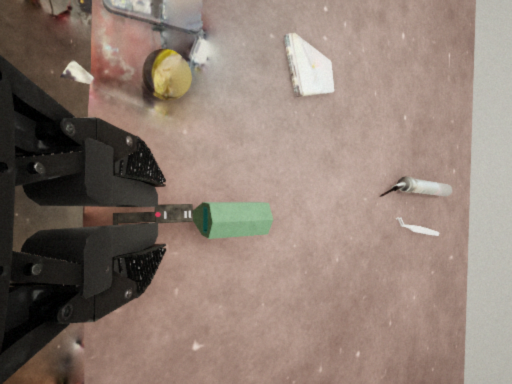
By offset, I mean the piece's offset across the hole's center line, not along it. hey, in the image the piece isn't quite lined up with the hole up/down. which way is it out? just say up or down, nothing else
up

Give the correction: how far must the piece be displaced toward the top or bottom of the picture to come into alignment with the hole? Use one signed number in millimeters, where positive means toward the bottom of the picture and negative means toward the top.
+5.5 mm

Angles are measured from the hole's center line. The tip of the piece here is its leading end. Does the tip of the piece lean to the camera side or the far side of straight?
It leans to the camera side, by 7.8°.

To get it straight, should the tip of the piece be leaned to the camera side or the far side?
Lean it 7.8° to the far side.

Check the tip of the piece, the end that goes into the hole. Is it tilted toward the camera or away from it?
Toward the camera
